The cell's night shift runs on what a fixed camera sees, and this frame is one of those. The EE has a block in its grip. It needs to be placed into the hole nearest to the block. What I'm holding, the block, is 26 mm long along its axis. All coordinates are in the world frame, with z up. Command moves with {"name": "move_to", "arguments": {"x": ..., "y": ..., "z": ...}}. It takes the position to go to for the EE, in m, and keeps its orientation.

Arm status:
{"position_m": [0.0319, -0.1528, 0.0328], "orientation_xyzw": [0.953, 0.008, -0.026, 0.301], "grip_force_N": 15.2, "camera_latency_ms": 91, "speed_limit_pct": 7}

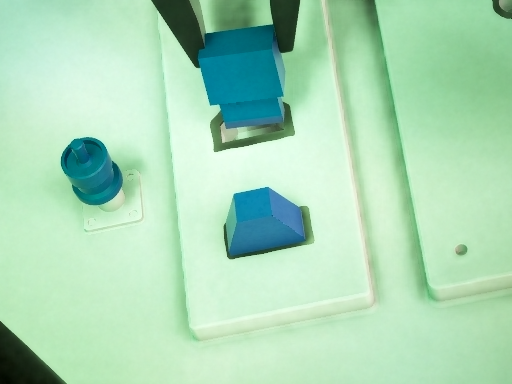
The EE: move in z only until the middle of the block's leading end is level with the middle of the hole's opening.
{"name": "move_to", "arguments": {"x": 0.0319, "y": -0.1528, "z": 0.0304}}
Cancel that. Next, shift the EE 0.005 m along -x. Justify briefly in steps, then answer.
Now at [0.0319, -0.1528, 0.0328]
Move by [-0.0050, 0.0000, 0.0000]
x: 0.0319 - 0.0050 = 0.0269
y: -0.1528 + 0.0000 = -0.1528
z: 0.0328 + 0.0000 = 0.0328
=> {"name": "move_to", "arguments": {"x": 0.0269, "y": -0.1528, "z": 0.0328}}
